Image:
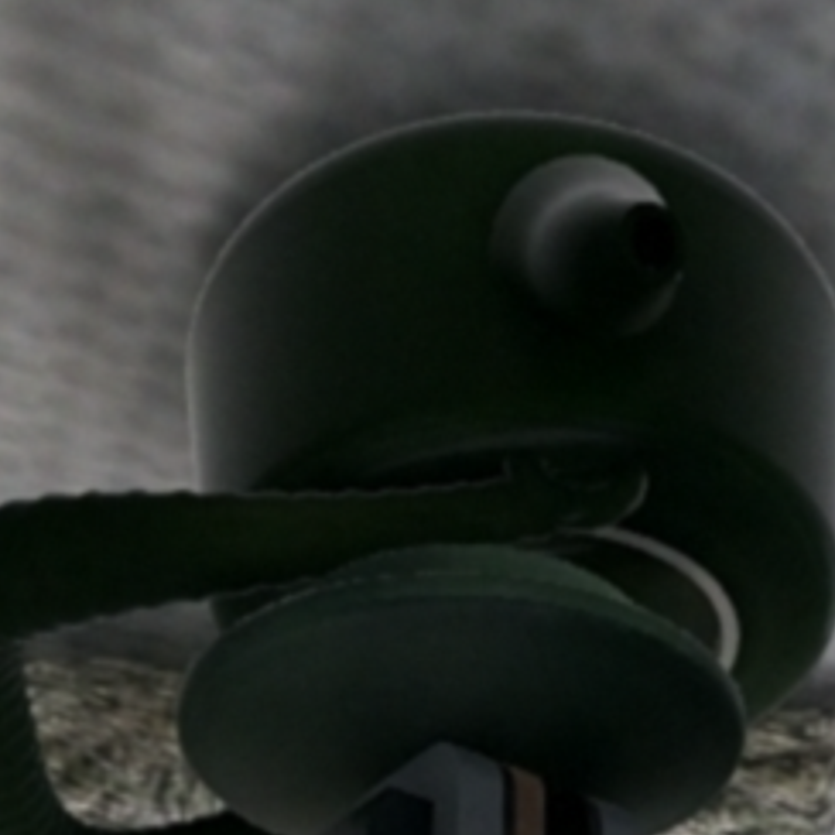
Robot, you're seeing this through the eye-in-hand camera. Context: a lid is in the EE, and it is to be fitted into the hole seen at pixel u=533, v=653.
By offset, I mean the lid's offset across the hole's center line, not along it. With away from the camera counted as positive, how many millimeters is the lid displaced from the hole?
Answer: -25.2 mm

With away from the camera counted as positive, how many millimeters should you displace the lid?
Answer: 25.2 mm
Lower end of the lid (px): [471, 656]
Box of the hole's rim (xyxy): [338, 531, 722, 750]
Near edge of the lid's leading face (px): [465, 542]
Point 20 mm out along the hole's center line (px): [536, 780]
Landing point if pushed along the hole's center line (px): [471, 535]
